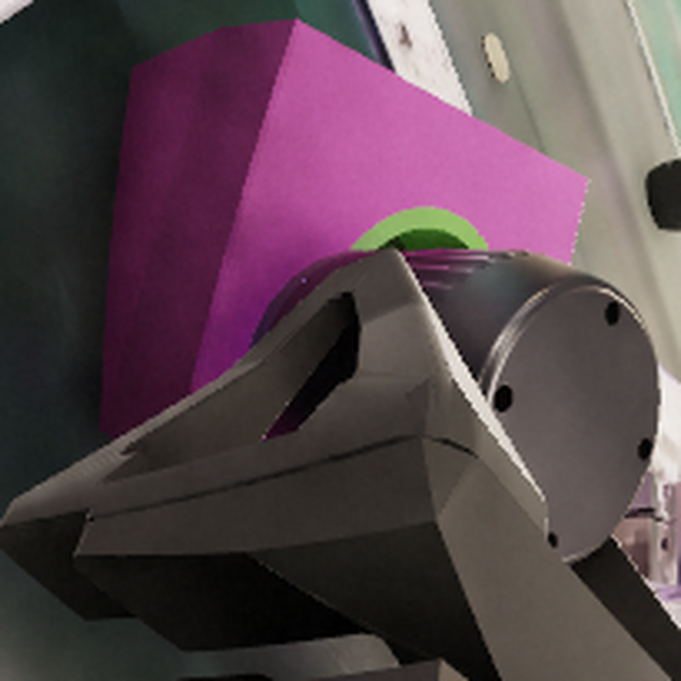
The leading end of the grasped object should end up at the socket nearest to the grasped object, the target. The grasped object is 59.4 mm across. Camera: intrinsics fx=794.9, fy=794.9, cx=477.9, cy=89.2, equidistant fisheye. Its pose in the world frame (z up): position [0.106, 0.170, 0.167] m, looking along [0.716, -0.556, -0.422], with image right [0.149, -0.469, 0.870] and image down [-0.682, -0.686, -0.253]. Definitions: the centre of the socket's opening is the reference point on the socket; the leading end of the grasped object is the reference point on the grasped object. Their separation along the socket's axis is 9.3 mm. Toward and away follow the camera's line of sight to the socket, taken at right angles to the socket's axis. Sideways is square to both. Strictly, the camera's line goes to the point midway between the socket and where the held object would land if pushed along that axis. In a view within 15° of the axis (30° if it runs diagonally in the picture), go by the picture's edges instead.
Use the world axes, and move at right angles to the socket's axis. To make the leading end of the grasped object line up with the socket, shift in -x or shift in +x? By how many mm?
18.0 mm +x

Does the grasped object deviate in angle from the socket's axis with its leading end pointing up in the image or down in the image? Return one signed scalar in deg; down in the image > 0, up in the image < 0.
4.5

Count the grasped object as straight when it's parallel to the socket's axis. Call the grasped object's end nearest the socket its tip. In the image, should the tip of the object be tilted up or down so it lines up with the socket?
up

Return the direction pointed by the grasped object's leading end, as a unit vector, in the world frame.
[0.32, -0.15, -0.94]

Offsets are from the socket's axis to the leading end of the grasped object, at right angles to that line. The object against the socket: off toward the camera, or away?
toward the camera

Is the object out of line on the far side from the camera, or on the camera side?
On the camera side, 26.3 mm.

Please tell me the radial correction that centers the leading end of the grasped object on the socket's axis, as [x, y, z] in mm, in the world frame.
[18.0, -21.9, 6.8]

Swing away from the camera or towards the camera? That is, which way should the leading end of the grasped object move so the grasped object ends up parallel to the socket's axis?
towards

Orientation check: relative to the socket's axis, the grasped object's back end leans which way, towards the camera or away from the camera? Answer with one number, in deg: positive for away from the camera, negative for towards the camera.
-8.0

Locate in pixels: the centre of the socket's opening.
(417, 343)

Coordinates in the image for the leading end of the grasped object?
(354, 376)

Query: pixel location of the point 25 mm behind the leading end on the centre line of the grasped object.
(427, 395)

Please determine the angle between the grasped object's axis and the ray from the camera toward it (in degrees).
36.5

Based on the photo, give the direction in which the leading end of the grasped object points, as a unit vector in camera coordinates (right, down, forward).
[-0.70, 0.13, 0.71]

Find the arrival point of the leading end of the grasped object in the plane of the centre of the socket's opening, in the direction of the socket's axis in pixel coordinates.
(328, 366)

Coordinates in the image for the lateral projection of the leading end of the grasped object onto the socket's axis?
(443, 351)

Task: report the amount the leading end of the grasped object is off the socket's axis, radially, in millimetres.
29.2
